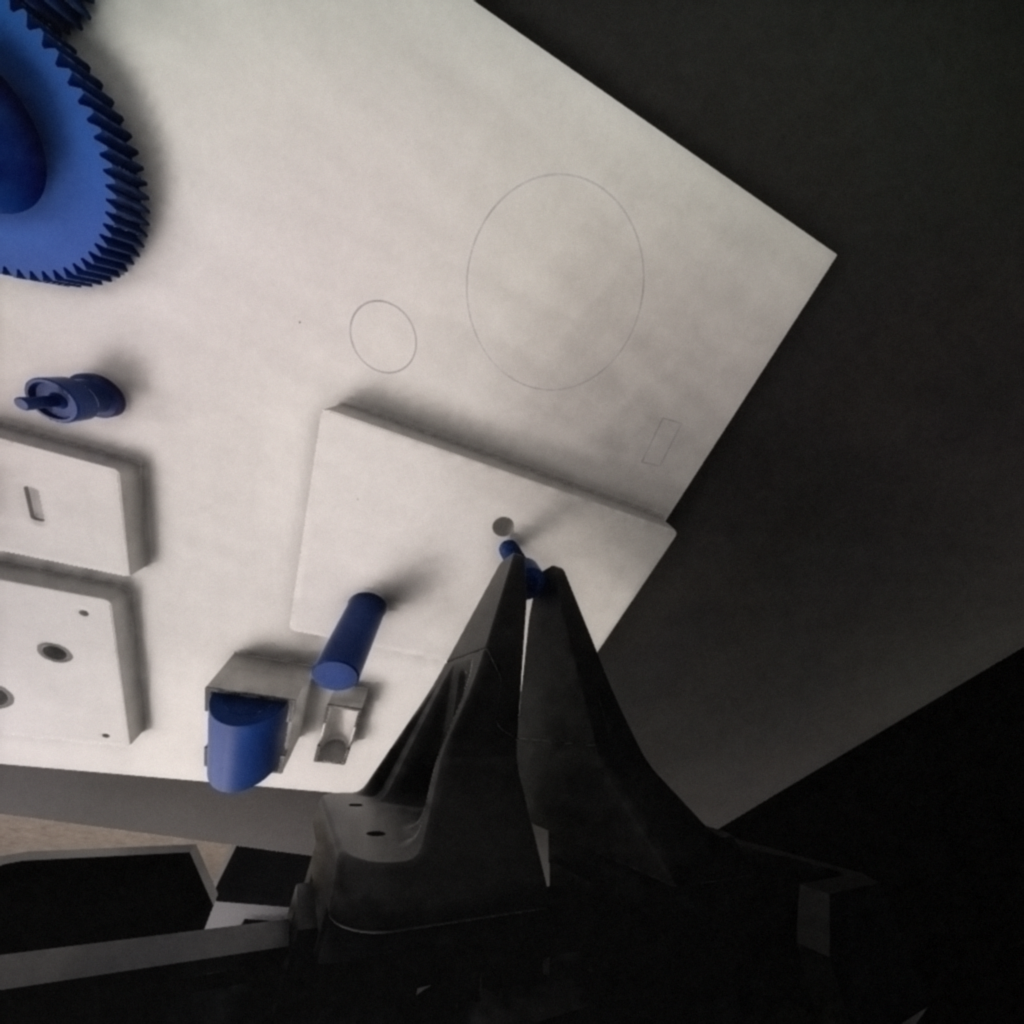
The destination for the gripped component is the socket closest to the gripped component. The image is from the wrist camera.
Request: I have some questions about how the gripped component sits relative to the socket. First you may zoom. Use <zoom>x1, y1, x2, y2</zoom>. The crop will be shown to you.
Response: <zoom>450, 510, 550, 610</zoom>
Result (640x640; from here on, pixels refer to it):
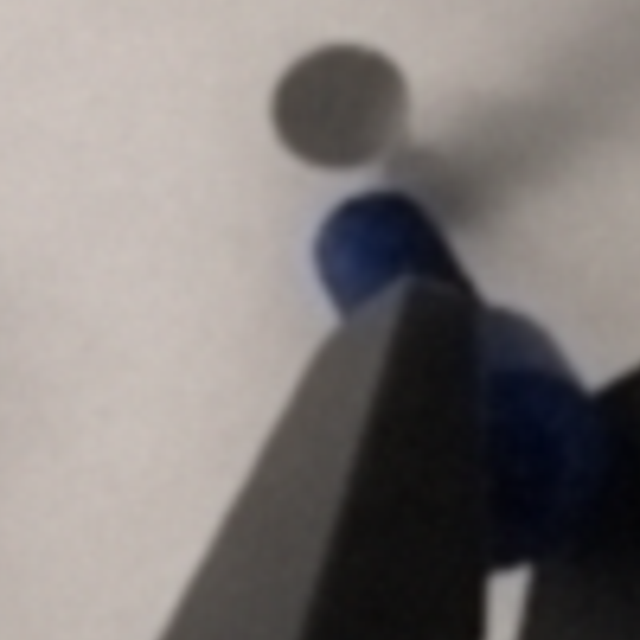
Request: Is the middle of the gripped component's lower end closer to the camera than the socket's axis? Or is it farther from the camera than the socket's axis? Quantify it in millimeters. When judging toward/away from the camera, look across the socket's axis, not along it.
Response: 8.8 mm farther
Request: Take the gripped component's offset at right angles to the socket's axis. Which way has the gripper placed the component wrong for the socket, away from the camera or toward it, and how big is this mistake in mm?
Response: Away from the camera, 8.8 mm.
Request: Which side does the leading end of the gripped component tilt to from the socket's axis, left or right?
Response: Left
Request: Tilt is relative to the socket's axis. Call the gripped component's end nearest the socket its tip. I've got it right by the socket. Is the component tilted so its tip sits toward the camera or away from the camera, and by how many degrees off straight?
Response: Tip away from the camera, 4°
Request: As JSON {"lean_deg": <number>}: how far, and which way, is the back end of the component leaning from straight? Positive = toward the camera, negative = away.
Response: {"lean_deg": 4}
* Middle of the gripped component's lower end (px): [371, 242]
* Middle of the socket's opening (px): [343, 108]
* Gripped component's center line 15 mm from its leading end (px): [434, 352]
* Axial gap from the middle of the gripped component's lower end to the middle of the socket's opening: 2.6 mm
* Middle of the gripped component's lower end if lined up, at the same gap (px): [345, 128]
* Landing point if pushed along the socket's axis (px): [368, 221]
